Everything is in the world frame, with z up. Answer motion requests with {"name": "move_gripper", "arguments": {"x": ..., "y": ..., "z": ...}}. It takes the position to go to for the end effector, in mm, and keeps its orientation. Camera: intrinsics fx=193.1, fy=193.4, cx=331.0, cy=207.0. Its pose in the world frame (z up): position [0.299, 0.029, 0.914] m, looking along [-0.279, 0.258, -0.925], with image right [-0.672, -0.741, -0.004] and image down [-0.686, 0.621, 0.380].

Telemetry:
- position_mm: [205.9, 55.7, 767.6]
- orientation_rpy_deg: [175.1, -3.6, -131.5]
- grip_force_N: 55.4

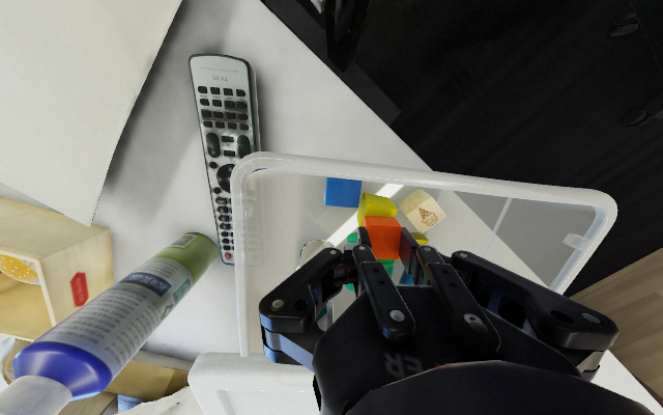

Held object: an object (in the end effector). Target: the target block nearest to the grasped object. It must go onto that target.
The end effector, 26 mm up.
{"name": "move_gripper", "arguments": {"x": 205.9, "y": 55.7, "z": 793.6}}
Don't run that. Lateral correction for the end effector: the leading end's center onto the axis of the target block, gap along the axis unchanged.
{"name": "move_gripper", "arguments": {"x": 210.3, "y": 49.5, "z": 767.6}}
